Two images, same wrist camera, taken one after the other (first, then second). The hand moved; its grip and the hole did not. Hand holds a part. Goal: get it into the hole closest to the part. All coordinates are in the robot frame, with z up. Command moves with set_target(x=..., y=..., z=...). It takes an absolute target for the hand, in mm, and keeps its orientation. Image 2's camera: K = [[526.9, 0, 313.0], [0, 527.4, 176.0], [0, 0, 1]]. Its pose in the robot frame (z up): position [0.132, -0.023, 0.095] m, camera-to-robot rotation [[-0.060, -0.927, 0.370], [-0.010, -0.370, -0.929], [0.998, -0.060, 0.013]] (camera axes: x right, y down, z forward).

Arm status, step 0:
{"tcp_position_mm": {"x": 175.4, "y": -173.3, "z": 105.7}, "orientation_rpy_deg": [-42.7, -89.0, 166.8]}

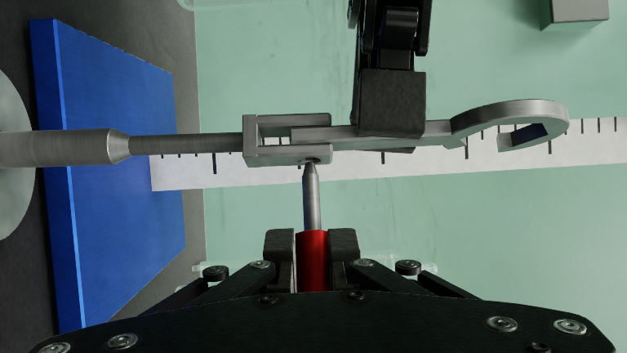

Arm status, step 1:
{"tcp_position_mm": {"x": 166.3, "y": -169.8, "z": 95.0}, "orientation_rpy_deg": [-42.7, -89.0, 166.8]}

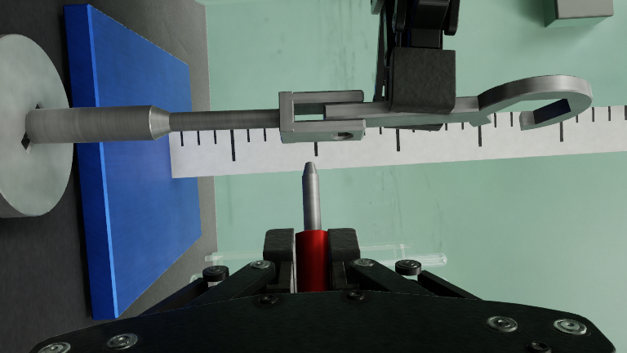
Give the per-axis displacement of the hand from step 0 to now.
{"x": -9.1, "y": 3.5, "z": -10.7}
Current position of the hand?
{"x": 166.3, "y": -169.8, "z": 95.0}
